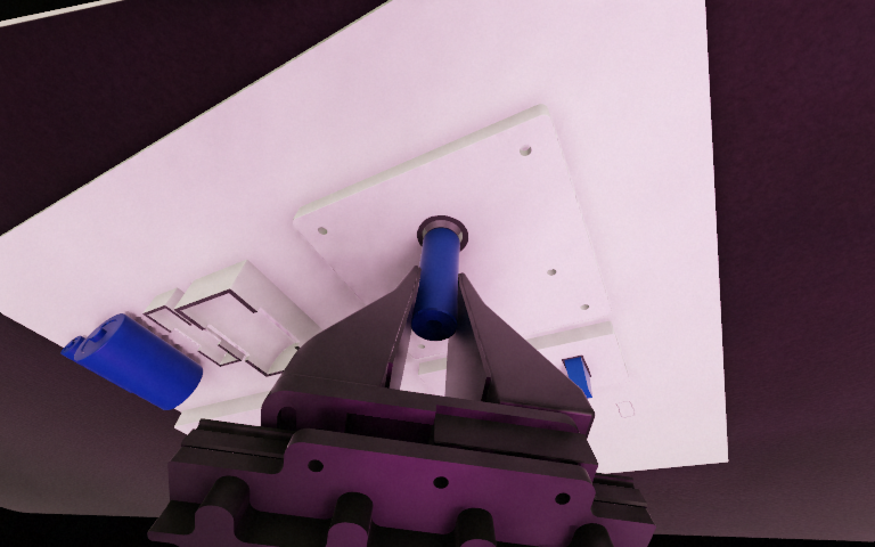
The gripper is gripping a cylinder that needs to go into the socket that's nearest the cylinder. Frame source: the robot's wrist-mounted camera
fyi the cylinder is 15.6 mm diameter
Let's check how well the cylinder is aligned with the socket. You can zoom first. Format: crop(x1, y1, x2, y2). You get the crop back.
crop(350, 190, 510, 350)
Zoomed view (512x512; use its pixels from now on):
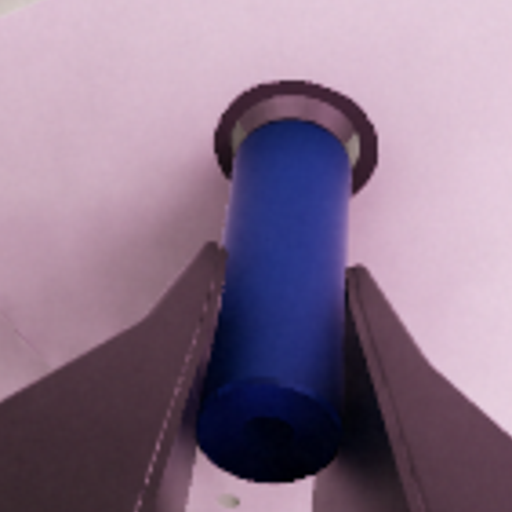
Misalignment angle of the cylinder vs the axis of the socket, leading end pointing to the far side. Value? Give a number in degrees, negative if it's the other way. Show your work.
If it were straight, the cylinder would be seen about 40° from end-on
It's seen about 34° from end-on
Its back end leans 40 - 34 = 6° to the near side, so its leading end points to the far side
Final answer: 6
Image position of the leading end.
(292, 166)
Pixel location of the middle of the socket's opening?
(294, 147)
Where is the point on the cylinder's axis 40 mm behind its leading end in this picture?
(273, 375)
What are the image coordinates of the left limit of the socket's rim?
(230, 141)
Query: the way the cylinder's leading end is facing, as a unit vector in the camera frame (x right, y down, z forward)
[0.06, -0.62, 0.78]
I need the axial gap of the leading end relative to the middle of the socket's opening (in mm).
1.7 mm
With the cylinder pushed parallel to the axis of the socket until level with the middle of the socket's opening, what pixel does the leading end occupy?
(293, 157)
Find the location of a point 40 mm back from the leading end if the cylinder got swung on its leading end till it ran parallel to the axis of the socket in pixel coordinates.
(269, 401)
